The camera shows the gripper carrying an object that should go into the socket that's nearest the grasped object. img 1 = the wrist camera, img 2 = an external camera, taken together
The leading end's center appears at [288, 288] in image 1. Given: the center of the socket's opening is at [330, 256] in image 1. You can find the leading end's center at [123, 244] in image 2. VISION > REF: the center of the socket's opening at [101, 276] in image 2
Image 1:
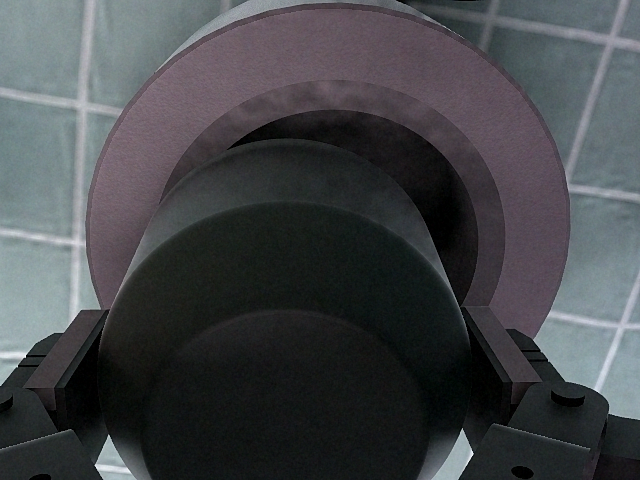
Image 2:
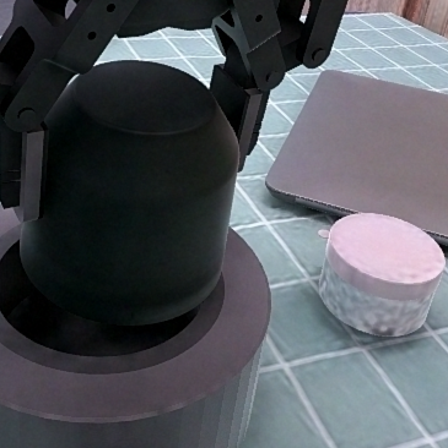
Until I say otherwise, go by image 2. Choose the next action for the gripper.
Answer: Swing the object's back end 3° left and 6° away from the camera, pivoting on its leading end. Shift the object 7.3 mm left and 10.0 mm toward the camera. Then slide it straight in.
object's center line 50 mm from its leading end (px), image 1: [286, 386]
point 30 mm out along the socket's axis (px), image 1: [338, 313]
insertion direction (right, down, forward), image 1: [-0.04, -0.40, 0.92]
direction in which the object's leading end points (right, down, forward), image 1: [-0.04, -0.30, 0.95]
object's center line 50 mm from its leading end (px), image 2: [138, 136]
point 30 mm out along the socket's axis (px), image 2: [104, 209]
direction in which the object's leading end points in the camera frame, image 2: [-0.15, 0.83, 0.53]
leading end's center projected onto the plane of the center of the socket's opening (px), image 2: [122, 259]
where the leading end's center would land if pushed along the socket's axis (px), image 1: [288, 276]
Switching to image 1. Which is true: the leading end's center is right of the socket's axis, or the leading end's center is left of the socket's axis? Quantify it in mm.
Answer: left, 11.4 mm
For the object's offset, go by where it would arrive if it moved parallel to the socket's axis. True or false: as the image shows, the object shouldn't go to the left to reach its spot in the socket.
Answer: True
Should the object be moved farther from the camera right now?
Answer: No
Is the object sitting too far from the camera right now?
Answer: Yes
